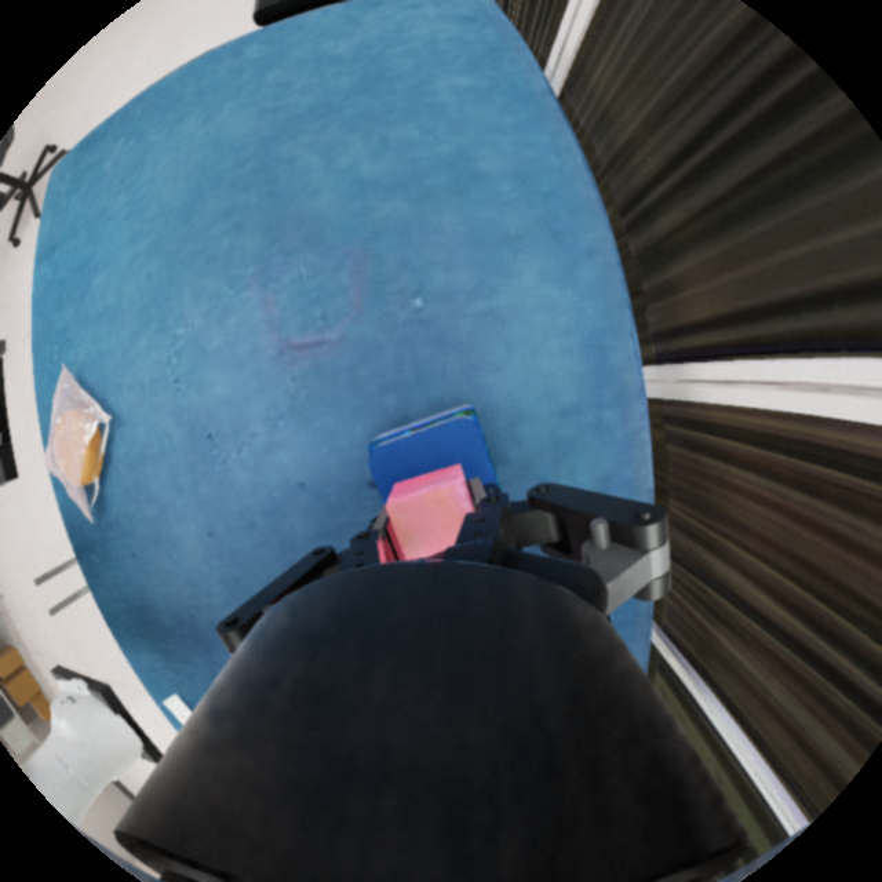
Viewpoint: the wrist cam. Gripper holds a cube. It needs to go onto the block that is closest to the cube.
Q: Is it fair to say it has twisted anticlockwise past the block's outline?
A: No
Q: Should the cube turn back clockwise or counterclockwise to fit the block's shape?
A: counterclockwise
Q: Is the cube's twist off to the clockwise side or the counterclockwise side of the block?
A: clockwise
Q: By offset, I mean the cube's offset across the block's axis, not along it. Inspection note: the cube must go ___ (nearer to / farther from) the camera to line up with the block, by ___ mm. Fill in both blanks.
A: Nearer to, 8.8 mm
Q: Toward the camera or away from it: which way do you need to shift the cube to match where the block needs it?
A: Toward
